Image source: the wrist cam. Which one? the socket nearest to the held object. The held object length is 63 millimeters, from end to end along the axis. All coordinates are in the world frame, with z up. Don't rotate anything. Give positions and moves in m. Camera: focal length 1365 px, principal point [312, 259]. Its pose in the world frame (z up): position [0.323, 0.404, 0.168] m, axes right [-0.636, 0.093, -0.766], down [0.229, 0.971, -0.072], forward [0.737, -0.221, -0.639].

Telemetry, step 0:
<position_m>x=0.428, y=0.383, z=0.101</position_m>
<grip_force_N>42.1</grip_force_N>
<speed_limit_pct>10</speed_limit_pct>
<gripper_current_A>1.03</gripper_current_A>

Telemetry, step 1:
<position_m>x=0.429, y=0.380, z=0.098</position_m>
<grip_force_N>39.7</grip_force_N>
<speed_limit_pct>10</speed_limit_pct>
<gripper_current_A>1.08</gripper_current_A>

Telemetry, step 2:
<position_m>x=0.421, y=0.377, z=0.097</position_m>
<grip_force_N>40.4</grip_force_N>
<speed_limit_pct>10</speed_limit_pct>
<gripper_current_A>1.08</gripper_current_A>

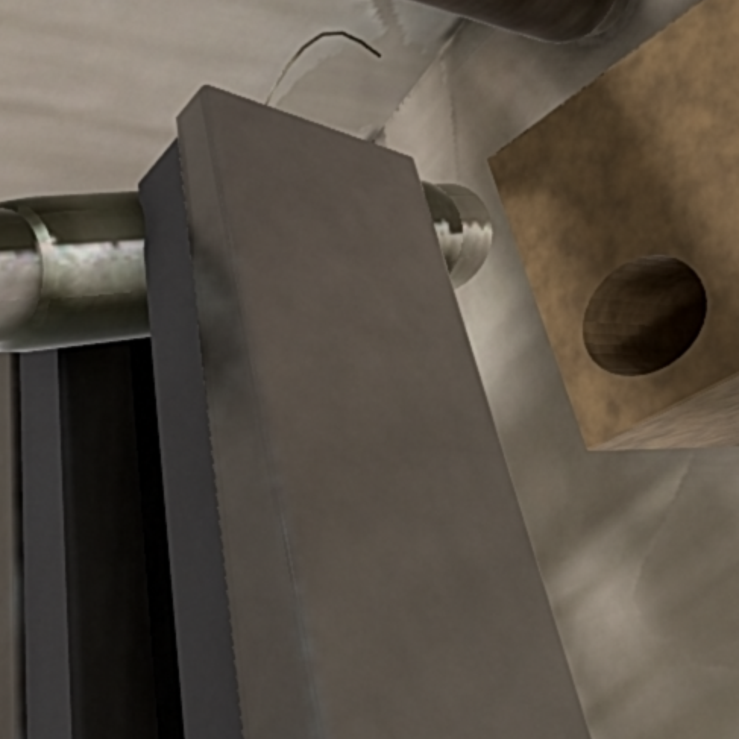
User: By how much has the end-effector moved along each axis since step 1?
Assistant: x=-0.008, y=-0.003, z=-0.001

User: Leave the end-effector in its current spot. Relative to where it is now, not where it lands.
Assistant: x=0.000, y=0.000, z=0.000
